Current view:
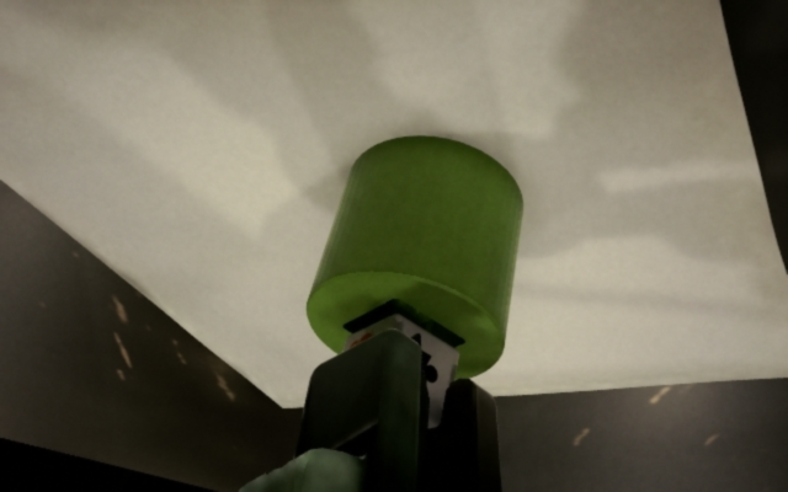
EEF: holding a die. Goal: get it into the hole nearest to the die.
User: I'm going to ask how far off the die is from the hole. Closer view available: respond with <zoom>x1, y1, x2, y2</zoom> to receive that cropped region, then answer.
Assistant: <zoom>300, 200, 540, 440</zoom>
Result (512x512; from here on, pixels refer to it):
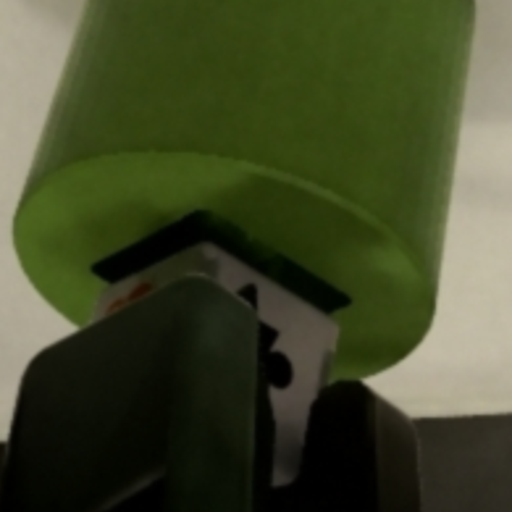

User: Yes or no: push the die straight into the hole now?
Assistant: Yes. It's lined up and straight, so push it straight in.
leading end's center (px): (219, 303)
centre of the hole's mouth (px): (218, 285)
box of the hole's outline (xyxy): [84, 206, 358, 353]
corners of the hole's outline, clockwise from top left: (84, 268), (205, 206), (358, 301), (230, 353)
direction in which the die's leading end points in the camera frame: [0.21, -0.79, 0.58]
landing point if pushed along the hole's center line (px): (223, 285)
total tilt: 1°
